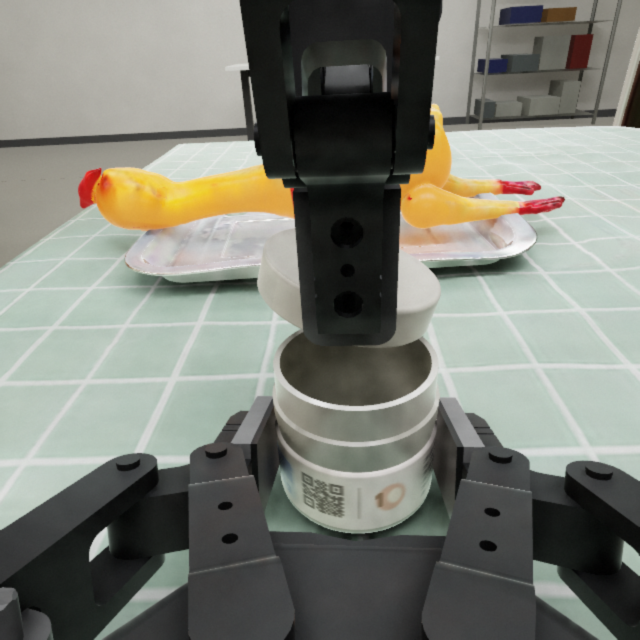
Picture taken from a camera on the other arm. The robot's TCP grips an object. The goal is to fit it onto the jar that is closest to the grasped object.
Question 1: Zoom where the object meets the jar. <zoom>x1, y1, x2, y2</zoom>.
<zoom>180, 160, 500, 480</zoom>
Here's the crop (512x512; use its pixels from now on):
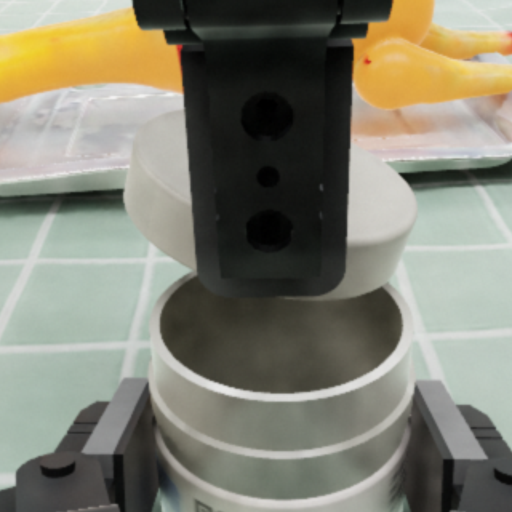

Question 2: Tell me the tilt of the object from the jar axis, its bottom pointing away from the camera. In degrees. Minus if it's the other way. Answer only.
+1

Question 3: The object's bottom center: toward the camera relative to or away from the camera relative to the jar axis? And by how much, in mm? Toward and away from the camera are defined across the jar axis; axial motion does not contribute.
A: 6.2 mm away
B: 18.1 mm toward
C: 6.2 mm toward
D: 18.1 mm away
D

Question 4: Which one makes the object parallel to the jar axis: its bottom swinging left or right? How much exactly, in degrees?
right, 15°

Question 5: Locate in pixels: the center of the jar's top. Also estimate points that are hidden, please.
[279, 315]

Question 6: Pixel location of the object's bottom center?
[262, 218]

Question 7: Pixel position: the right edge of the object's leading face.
[396, 248]

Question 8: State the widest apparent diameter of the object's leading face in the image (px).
284 px

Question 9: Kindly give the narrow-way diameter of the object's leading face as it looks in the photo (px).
128 px

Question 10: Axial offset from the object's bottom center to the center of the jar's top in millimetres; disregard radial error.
9.8 mm

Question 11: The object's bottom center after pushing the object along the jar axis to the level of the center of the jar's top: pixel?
[263, 263]

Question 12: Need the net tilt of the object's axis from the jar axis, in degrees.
15°
